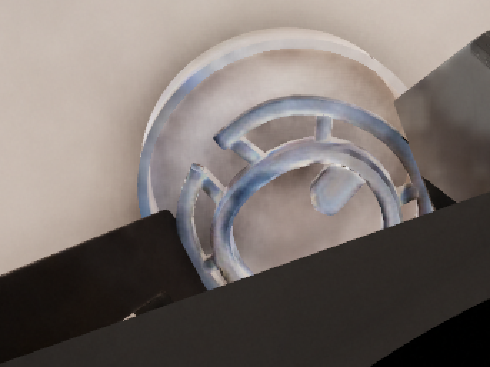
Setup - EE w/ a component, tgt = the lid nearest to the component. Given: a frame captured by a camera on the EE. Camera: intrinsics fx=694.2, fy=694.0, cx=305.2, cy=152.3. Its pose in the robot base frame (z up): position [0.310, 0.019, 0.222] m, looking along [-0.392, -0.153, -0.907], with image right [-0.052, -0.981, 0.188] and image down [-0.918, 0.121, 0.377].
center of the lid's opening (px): (291, 186)
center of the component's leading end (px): (301, 220)
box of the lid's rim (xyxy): [147, 48, 424, 305]
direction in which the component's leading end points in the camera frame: [-0.01, -0.39, 0.92]
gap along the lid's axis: 0.0072 m
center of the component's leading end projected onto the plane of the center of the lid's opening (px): (293, 199)

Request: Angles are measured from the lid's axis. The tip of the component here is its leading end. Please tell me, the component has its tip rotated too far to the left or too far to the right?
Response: Too far to the right.

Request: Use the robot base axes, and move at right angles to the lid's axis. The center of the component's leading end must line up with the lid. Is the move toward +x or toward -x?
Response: +x

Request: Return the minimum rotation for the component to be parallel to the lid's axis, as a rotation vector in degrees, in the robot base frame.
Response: [10, 0, 0]

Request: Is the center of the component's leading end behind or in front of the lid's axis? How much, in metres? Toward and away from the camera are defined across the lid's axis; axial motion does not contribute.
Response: 0.0024 m behind

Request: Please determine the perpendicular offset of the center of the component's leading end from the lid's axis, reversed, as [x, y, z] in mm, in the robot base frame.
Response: [2.4, 0.2, 0.0]
